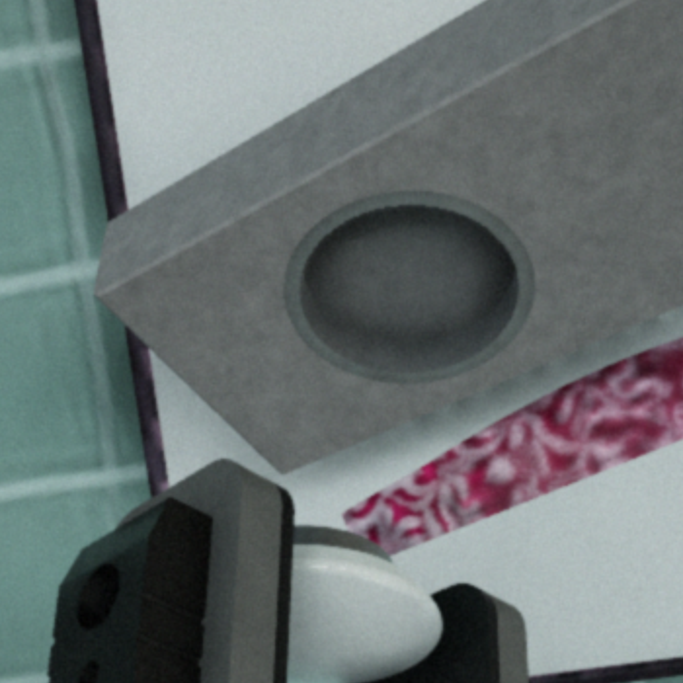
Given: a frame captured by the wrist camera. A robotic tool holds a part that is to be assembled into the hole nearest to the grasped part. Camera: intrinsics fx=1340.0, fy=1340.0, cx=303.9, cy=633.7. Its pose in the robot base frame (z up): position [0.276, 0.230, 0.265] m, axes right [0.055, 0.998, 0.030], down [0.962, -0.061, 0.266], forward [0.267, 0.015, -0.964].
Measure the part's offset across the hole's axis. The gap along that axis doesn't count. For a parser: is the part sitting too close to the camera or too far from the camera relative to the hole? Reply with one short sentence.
It is too close to the camera.
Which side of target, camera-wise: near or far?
Near.
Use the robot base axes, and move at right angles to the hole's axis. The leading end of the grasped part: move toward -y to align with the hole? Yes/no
no
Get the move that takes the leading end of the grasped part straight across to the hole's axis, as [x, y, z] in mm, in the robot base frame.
[9.0, 11.3, -6.2]
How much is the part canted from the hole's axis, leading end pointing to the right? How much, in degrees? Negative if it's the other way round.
-1
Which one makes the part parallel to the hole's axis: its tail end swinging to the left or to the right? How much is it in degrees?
left, 1 deg
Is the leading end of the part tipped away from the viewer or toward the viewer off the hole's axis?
toward
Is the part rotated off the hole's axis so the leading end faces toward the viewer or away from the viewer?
toward
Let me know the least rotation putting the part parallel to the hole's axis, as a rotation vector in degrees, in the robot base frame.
[0, -8, -1]
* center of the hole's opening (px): (408, 294)
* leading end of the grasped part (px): (306, 570)
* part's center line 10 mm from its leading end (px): (304, 652)
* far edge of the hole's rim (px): (403, 372)
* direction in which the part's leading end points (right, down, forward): [0.02, -0.90, 0.43]
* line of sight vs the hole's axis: 42 deg
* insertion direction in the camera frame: [0.05, -0.83, 0.56]
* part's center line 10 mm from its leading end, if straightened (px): (301, 646)
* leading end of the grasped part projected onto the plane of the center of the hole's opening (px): (326, 230)
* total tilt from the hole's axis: 8 deg
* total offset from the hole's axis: 15.8 mm
